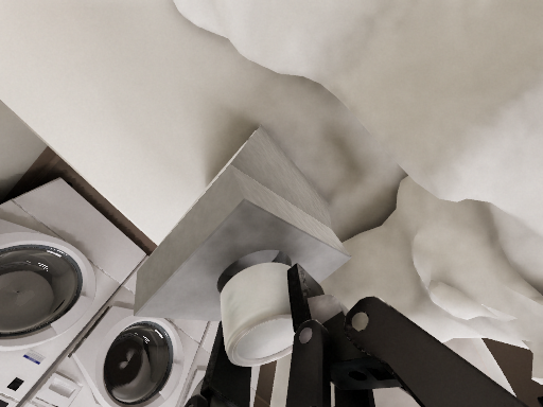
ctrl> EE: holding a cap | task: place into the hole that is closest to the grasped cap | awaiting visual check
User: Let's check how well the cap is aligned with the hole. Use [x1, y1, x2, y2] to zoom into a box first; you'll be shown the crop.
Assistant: [180, 200, 340, 360]
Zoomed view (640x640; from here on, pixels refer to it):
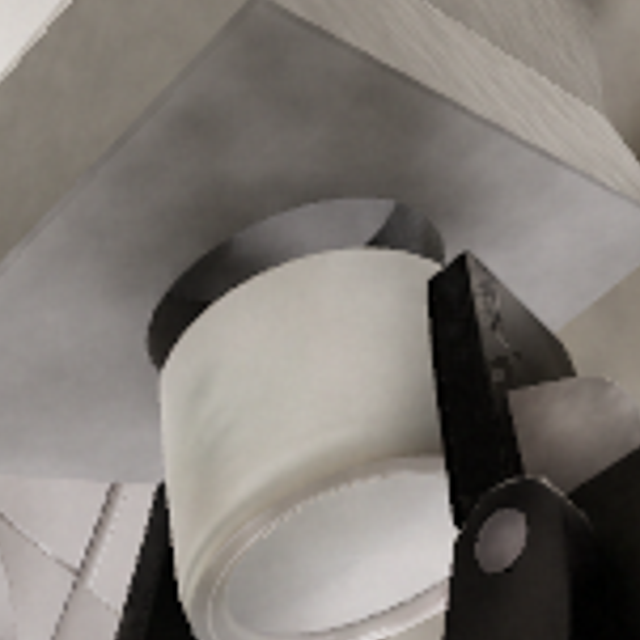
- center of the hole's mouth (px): (305,303)
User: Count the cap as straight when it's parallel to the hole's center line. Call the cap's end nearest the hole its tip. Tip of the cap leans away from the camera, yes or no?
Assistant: Yes
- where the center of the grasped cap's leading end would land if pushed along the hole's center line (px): (304,295)
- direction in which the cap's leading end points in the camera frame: [-0.25, -0.56, 0.79]
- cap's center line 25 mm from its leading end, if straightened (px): (392,548)
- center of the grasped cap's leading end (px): (326,359)
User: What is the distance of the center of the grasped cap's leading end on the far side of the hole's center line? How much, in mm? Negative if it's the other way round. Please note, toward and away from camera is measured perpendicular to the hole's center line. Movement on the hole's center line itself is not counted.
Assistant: -2.0
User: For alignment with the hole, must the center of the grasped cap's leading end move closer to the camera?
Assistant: no
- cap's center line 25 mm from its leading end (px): (374,545)
